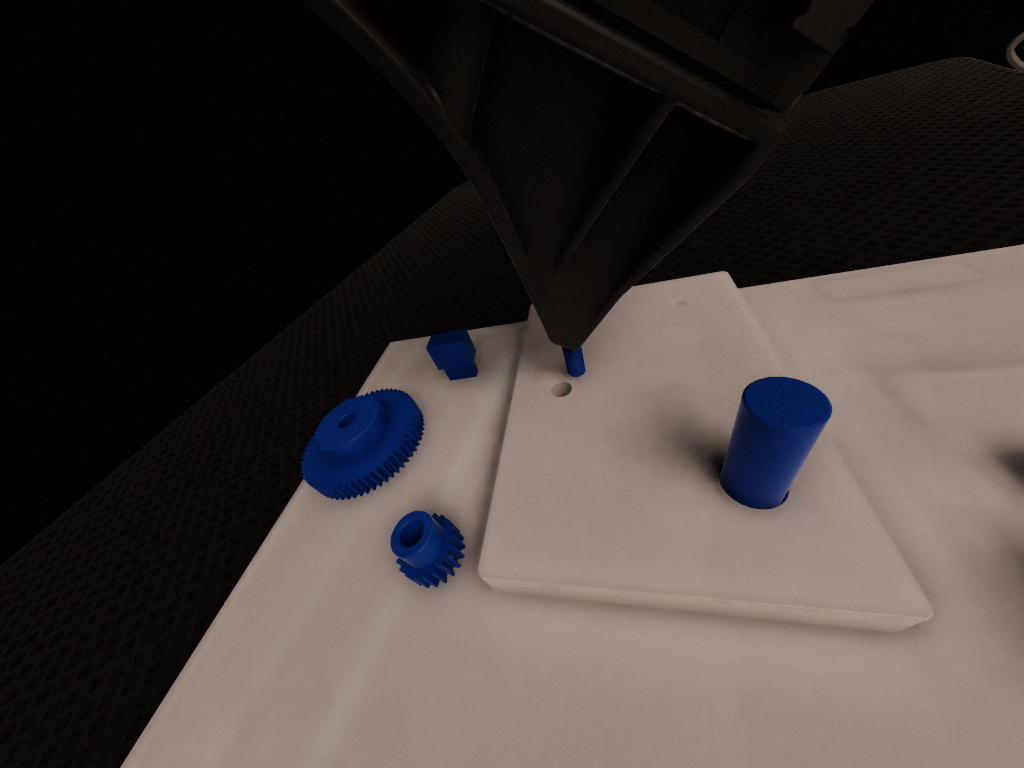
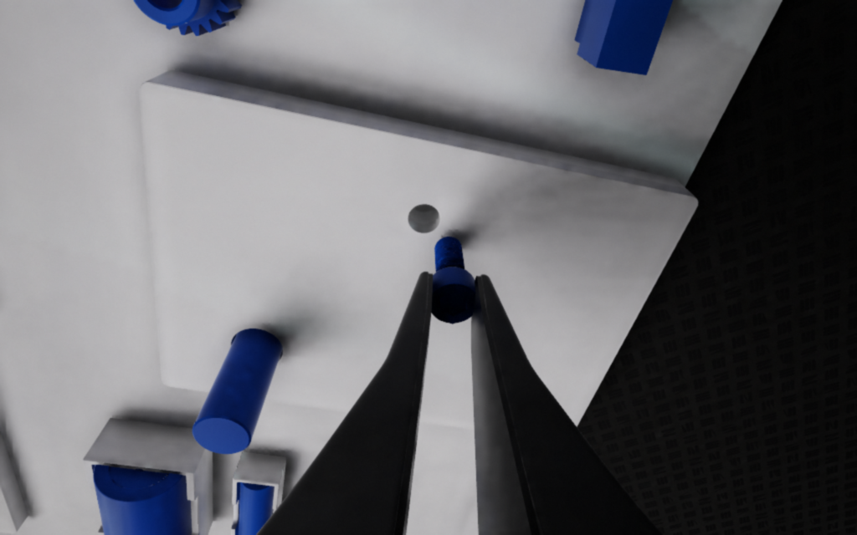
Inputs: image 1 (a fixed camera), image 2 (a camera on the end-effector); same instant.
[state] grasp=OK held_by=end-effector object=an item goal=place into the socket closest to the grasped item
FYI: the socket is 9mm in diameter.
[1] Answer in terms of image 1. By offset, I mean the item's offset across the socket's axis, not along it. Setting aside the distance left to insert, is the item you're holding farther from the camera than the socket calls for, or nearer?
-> Farther

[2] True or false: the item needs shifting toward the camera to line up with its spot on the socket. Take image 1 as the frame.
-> True

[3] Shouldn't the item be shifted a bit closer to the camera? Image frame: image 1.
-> Yes

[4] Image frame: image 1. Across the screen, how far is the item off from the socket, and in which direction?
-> 8.3 mm to the right
